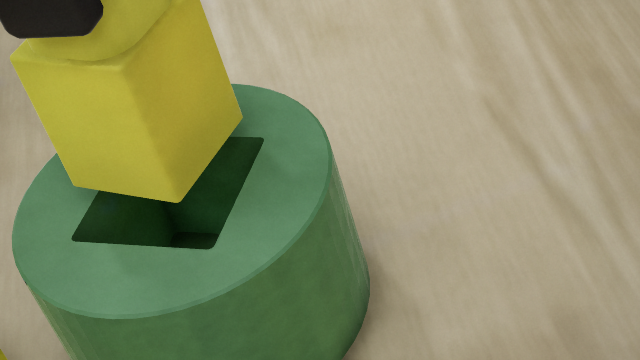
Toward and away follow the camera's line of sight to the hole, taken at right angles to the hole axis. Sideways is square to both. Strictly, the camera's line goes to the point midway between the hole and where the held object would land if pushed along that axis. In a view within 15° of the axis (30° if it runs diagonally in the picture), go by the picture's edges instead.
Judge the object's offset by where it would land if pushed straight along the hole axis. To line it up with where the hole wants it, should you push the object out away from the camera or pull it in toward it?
Pull in
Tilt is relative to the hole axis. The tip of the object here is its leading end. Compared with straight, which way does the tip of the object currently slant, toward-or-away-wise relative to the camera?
Toward the camera
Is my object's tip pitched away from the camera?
No.
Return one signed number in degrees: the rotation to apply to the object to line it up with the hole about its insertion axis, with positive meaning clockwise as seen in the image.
-9
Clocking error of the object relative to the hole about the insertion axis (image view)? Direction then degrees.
CW 9 deg
